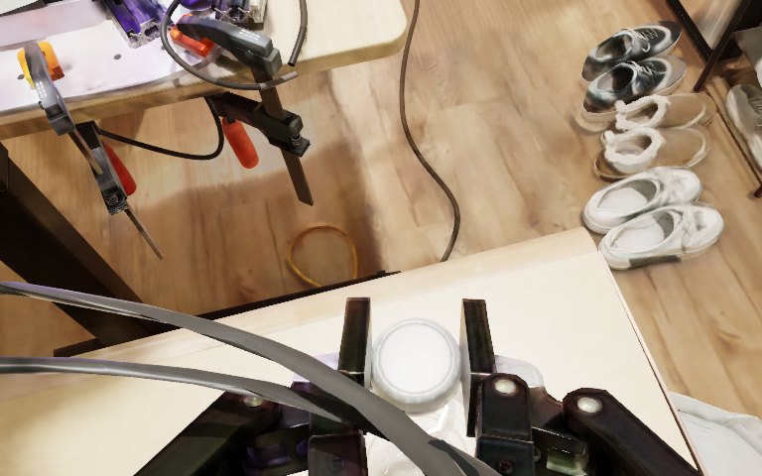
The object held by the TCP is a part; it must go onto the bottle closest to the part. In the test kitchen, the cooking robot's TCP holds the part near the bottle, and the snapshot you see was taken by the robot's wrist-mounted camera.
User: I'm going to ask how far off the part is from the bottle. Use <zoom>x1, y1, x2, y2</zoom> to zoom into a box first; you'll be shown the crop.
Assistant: <zoom>300, 256, 520, 476</zoom>
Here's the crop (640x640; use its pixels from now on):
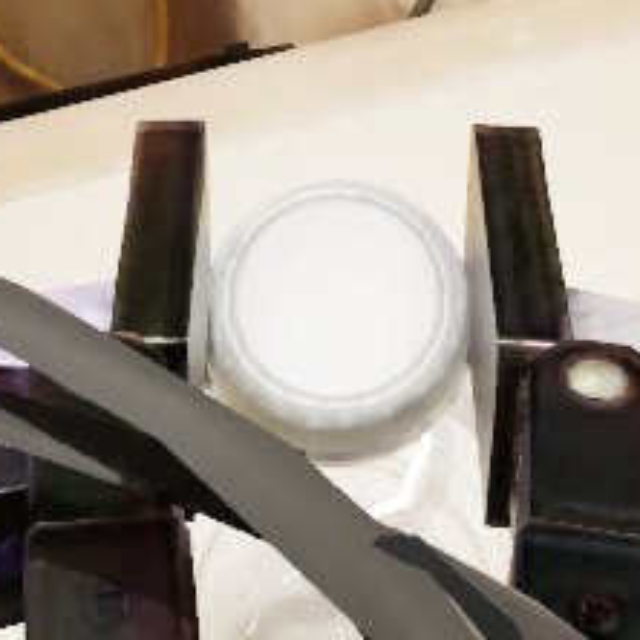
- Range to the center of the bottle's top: 27.2 cm
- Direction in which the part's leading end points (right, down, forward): [0.03, 0.45, 0.89]
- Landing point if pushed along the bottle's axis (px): (336, 466)
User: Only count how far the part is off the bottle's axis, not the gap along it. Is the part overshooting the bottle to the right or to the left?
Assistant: left
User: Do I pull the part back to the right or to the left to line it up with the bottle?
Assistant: right
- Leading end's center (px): (334, 327)
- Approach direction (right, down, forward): [0.05, 0.47, 0.88]
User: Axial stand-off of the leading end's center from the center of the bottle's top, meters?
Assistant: Can't tell exactly from nearly end-on: roughly 0.053 to 0.081 m. A look from the side would settle it.
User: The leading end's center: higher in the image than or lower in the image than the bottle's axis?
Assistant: Lower
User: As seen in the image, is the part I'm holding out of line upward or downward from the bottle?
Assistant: downward
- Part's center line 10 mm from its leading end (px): (335, 300)
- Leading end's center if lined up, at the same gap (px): (339, 291)
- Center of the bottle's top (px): (340, 436)
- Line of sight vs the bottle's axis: 14 degrees
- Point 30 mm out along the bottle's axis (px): (339, 377)
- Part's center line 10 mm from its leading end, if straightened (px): (334, 298)
